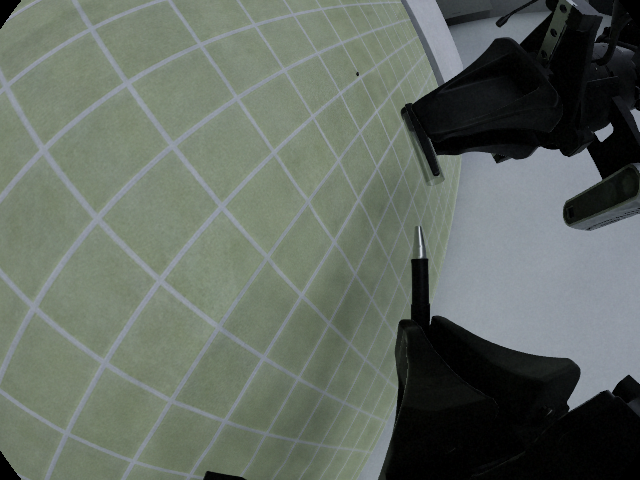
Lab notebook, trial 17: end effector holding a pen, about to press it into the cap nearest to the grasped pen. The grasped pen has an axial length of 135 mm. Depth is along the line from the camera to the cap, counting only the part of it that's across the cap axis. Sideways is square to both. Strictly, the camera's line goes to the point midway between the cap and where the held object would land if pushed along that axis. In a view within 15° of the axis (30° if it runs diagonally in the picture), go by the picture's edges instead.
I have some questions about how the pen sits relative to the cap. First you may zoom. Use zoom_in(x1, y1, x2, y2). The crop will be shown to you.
zoom_in(320, 140, 480, 300)
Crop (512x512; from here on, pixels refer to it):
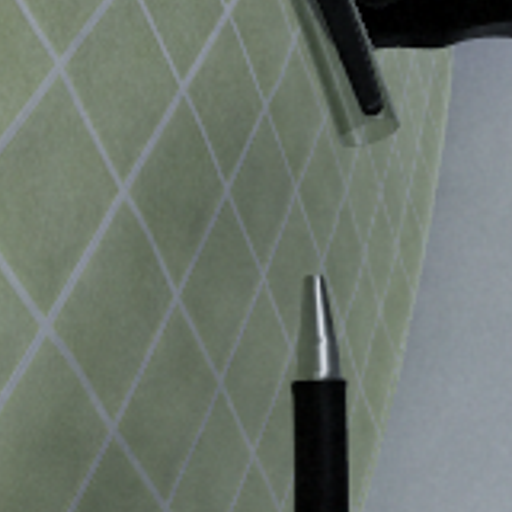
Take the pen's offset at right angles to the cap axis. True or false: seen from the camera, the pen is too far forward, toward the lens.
False
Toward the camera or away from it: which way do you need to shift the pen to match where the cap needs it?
Toward
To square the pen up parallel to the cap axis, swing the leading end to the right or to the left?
left
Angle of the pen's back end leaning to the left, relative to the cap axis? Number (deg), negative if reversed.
11
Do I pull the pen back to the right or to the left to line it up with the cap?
right
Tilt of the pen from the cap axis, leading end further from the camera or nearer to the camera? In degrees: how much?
nearer, 2 deg
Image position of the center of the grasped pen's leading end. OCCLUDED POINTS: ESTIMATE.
(313, 276)
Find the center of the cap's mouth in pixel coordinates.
(370, 133)
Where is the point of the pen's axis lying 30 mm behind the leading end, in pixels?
(321, 479)
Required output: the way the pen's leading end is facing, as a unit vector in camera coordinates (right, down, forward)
[-0.02, -0.99, 0.10]
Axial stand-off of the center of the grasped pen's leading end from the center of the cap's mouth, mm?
17 mm
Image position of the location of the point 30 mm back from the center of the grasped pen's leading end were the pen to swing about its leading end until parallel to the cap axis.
(359, 475)
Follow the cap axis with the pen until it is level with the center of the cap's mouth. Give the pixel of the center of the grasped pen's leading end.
(283, 169)
